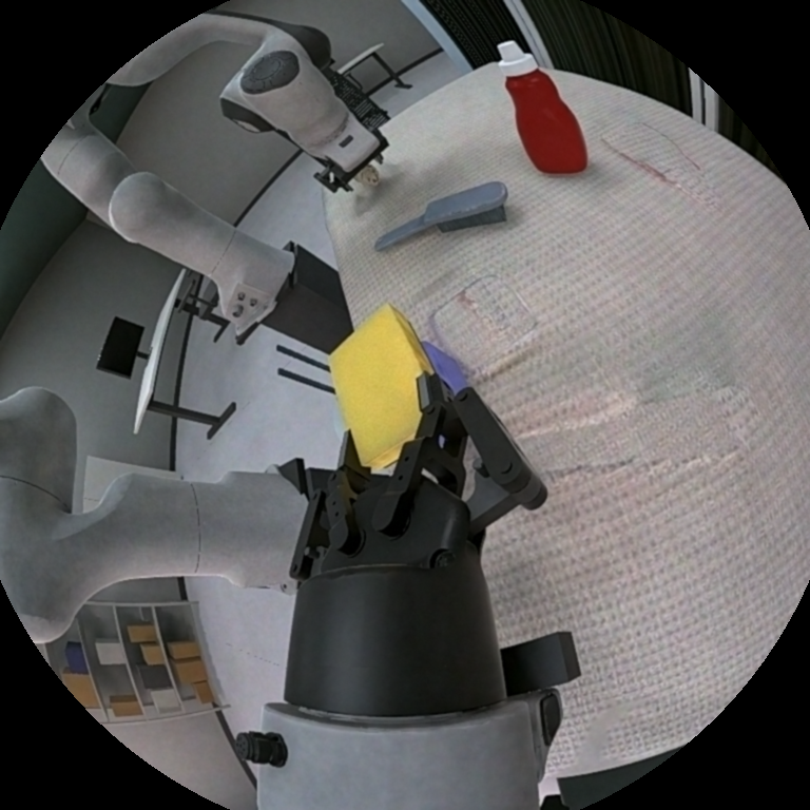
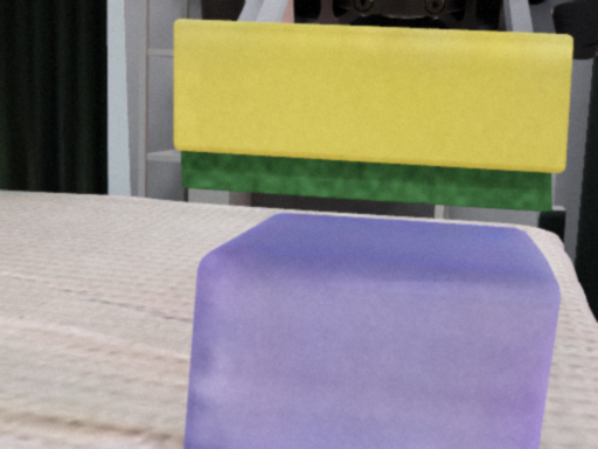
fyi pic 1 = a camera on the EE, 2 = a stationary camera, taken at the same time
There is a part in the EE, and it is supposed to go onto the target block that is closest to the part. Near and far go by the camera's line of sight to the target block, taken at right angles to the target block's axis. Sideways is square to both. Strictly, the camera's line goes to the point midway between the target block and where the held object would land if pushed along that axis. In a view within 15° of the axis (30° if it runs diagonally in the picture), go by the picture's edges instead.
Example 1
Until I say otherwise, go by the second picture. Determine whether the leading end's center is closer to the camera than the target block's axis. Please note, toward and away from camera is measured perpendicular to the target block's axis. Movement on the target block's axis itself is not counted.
no
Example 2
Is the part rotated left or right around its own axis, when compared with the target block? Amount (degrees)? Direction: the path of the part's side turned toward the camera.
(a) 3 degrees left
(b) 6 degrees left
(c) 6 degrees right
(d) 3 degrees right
d
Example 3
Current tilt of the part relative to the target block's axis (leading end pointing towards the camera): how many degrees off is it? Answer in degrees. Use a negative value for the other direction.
-1
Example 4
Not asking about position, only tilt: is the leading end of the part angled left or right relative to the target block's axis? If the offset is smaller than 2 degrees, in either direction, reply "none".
none
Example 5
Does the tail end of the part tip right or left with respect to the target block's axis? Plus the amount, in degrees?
right, 1 degree
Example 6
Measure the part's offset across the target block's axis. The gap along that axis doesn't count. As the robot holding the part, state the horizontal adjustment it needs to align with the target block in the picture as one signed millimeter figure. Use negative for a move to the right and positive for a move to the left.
-3.5 mm
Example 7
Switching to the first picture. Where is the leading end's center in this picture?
(397, 390)
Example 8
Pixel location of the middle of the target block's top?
(403, 393)
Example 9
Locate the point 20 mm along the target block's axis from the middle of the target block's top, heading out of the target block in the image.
(387, 386)
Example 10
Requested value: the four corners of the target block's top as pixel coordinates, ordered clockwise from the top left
(362, 381), (422, 338), (454, 408), (383, 450)
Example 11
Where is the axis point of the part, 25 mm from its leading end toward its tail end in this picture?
(376, 380)
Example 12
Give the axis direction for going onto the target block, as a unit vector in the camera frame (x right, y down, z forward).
[0.56, 0.23, 0.79]
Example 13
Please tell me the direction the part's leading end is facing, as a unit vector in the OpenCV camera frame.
[0.58, 0.24, 0.78]
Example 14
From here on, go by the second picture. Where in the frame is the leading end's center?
(377, 170)
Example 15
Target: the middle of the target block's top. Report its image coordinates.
(388, 237)
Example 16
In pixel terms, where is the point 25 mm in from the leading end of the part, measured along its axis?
(384, 60)
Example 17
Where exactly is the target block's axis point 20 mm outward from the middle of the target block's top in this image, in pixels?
(393, 149)
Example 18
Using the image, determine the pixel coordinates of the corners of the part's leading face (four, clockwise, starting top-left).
(175, 188), (273, 144), (507, 158), (556, 214)
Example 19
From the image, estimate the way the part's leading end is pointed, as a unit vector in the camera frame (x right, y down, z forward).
[-0.05, 0.98, 0.18]
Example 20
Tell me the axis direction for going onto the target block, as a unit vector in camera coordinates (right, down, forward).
[-0.04, 0.99, 0.16]
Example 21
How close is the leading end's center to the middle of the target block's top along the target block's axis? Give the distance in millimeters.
14.8 mm
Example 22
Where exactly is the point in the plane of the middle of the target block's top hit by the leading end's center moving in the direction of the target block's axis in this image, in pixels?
(374, 233)
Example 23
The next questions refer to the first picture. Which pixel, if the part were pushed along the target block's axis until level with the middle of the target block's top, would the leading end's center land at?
(408, 395)
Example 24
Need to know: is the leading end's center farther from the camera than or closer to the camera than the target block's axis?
closer
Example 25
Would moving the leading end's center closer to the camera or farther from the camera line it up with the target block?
farther
